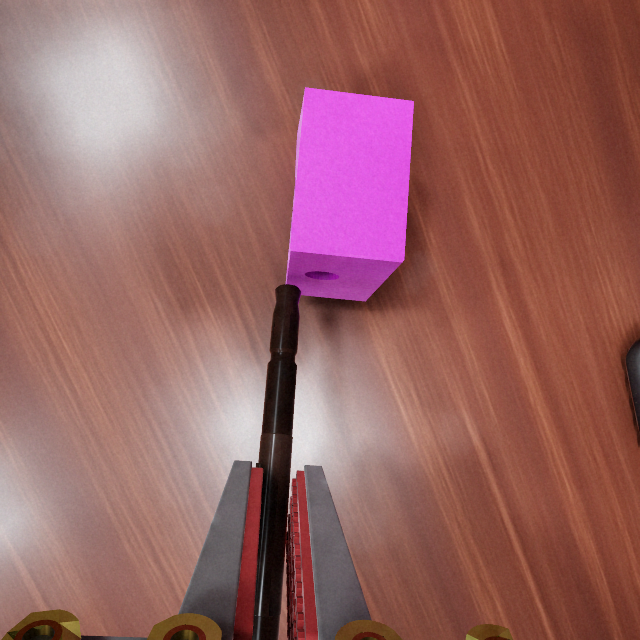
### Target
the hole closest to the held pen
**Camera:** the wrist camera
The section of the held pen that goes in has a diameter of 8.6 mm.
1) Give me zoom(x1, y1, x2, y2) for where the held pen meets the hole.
zoom(190, 240, 350, 400)
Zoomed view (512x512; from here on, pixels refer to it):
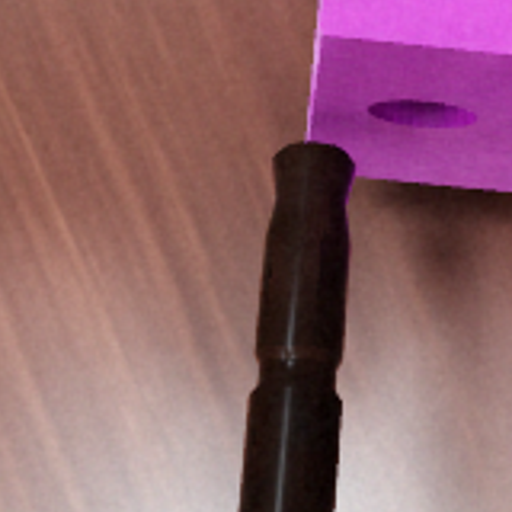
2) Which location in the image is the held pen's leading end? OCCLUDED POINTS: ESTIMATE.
[314, 155]
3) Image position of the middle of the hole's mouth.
[422, 114]
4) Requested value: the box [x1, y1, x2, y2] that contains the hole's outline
[367, 100, 478, 127]
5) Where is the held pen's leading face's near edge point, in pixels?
[314, 138]
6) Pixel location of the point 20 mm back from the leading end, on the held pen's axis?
[298, 357]
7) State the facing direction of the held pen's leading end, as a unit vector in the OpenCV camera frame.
[0.05, -0.94, 0.33]
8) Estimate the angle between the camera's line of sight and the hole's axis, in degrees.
77
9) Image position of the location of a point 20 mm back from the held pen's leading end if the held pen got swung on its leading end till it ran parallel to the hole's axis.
[294, 364]
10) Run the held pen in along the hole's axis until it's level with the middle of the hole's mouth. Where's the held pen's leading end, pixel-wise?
[317, 120]
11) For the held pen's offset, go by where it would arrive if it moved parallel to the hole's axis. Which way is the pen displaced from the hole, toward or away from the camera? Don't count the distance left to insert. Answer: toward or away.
away
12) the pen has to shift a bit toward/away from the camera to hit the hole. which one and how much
toward, 6.5 mm
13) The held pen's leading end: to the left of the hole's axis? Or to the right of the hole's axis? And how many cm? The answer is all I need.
0.97 cm left
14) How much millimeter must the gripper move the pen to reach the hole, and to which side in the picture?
9.7 mm to the right
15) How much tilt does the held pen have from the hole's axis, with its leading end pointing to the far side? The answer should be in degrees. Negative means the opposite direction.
+11
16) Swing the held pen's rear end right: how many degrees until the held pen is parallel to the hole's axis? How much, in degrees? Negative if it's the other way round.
-1
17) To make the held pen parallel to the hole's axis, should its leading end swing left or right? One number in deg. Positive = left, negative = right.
-1
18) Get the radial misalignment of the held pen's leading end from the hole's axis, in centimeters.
1.17
